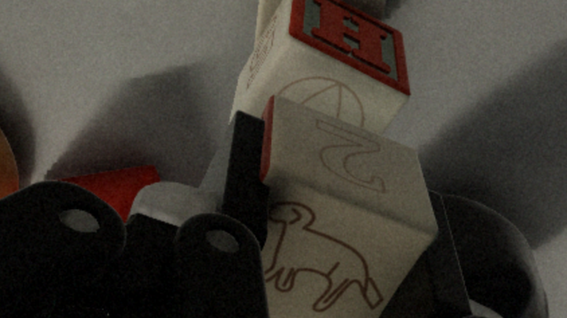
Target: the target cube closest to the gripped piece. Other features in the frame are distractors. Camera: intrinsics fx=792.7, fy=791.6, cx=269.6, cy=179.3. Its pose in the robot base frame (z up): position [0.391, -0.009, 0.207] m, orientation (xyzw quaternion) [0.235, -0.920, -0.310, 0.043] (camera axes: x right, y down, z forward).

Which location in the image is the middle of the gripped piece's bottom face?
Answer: (314, 181)

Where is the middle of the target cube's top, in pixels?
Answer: (315, 120)

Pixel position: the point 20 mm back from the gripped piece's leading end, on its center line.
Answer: (317, 235)

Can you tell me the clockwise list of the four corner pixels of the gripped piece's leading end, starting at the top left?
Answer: (271, 89), (418, 147), (352, 262), (216, 213)

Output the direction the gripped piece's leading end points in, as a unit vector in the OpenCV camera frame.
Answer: [0.02, -0.48, 0.88]

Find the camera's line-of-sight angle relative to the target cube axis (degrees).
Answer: 32

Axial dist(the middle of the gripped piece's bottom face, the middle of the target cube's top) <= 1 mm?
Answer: no

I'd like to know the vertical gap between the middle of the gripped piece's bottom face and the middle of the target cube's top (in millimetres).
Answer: 17.5

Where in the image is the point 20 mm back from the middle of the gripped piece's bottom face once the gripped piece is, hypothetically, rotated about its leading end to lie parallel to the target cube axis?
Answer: (312, 246)

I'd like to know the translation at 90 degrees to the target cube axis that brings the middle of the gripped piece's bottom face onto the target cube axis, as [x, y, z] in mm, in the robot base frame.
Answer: [1.8, -2.9, 0.0]

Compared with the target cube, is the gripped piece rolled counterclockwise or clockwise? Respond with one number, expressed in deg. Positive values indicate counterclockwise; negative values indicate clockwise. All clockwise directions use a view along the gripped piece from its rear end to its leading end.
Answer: 5

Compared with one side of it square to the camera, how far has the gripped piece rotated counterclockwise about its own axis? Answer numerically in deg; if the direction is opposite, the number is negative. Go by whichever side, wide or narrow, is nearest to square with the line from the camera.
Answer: -27

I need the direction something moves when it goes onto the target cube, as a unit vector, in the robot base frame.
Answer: [0.00, 0.00, -1.00]

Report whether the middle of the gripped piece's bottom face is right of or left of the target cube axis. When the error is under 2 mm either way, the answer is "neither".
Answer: neither

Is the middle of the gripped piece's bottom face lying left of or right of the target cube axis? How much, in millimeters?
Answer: 0.3 mm right

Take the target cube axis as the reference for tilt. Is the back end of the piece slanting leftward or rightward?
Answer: It slants rightward.

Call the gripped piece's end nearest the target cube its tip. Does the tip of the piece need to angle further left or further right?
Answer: Further right

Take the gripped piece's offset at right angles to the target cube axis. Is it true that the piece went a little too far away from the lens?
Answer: Yes

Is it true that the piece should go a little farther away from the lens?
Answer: No

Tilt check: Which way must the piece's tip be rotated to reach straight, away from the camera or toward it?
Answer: The tip must be rotated 7° toward the camera.

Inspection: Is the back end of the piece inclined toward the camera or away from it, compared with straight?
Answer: The back end is inclined 7° toward the camera.

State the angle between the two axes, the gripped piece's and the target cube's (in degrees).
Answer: 8
